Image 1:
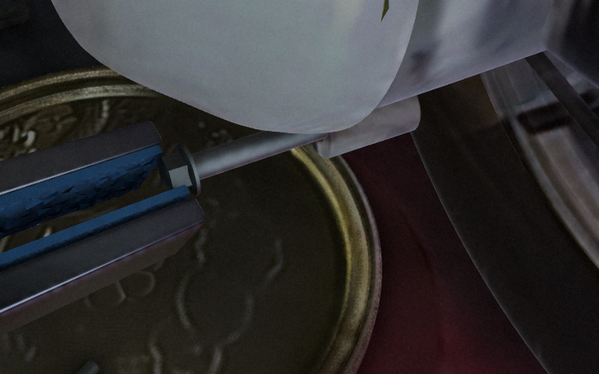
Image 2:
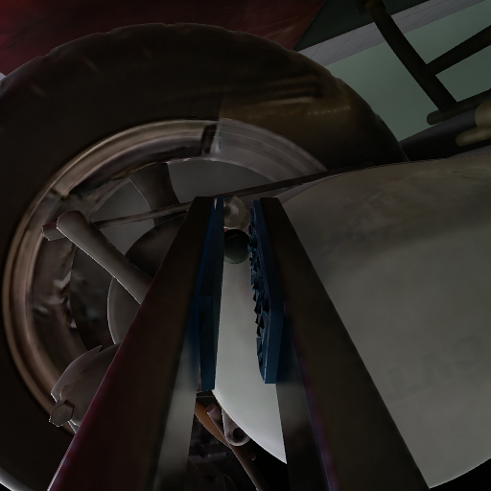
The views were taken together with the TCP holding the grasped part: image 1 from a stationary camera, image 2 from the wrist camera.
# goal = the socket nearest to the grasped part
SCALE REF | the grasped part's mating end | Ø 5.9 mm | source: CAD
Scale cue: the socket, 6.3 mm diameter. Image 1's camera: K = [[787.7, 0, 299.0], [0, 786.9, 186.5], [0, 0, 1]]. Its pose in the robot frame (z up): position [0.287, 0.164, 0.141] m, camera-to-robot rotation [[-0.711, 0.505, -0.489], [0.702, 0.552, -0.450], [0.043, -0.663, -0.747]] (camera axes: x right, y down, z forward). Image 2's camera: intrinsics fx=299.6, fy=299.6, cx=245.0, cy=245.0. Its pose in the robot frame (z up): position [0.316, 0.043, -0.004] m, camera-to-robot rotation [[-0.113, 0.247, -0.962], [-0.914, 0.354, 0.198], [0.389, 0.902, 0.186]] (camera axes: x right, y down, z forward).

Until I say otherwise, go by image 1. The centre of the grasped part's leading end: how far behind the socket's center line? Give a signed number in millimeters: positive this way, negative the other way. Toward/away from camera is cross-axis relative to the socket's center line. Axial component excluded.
-11

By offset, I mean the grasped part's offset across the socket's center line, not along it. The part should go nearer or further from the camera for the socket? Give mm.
Further, 11 mm.
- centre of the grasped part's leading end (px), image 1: (324, 124)
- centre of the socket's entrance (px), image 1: (316, 130)
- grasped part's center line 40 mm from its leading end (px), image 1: (164, 177)

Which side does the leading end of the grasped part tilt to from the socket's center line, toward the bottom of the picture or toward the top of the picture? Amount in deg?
0.0°

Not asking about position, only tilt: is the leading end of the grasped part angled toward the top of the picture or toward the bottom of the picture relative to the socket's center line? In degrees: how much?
0.0°
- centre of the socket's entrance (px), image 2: (230, 211)
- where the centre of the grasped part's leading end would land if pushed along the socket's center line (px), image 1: (331, 122)
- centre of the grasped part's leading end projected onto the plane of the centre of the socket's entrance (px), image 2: (224, 234)
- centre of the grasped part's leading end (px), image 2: (225, 234)
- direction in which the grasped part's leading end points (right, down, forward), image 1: [0.88, -0.31, 0.36]
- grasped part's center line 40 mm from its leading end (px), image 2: (236, 249)
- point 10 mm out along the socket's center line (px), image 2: (233, 211)

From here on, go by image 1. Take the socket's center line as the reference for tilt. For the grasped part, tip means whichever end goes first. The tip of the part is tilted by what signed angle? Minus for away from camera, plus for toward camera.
-1.8°

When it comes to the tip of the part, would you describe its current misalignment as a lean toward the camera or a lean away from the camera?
Away
